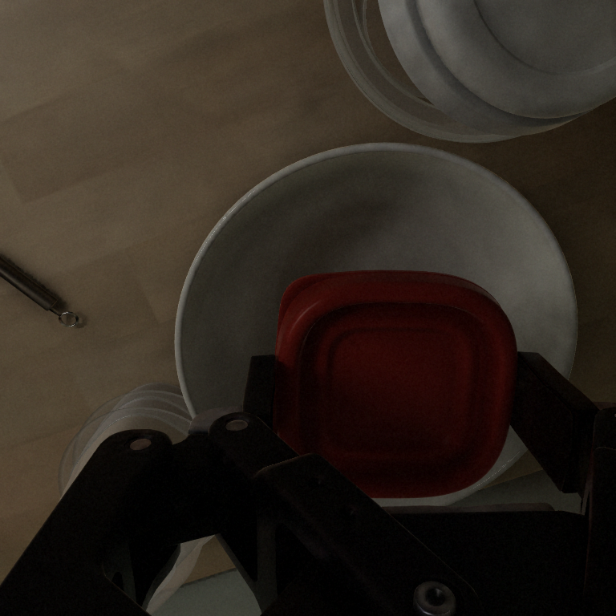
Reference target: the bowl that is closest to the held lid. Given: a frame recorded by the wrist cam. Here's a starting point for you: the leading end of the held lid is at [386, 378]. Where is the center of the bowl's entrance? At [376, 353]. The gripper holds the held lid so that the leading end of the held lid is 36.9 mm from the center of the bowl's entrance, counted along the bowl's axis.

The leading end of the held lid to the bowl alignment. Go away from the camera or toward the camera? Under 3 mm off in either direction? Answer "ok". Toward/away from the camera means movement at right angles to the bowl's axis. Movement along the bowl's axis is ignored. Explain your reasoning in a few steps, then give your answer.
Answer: Leading end at [386, 378], bowl at [376, 353]
Gap along the axis ≈ 36.9 mm
Pushed straight in, it lands at [371, 335]
Its miss has a component of 18.6 px toward the camera
Scale that way ≈ 2.6 px/mm
Offset = 18.6 / 2.6 = 7.2 mm
Answer: Away

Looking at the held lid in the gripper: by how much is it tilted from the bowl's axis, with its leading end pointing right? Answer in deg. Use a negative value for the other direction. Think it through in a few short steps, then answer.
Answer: Leading end at [386, 378]
10 mm back along its center line: [392, 393]
If it were straight, that would be at [391, 392]
The difference has a component of 0.6 px right
At about 3.62 px/mm, that's 0.6 / 3.62 = 0.2 mm
Its rear end leans asin(0.2 / 10) = 1° that way, so its leading end points left
Answer: -1
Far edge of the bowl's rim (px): [430, 509]
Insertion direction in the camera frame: [-0.01, -0.29, 0.96]
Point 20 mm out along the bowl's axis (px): [384, 376]
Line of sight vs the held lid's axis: 27°
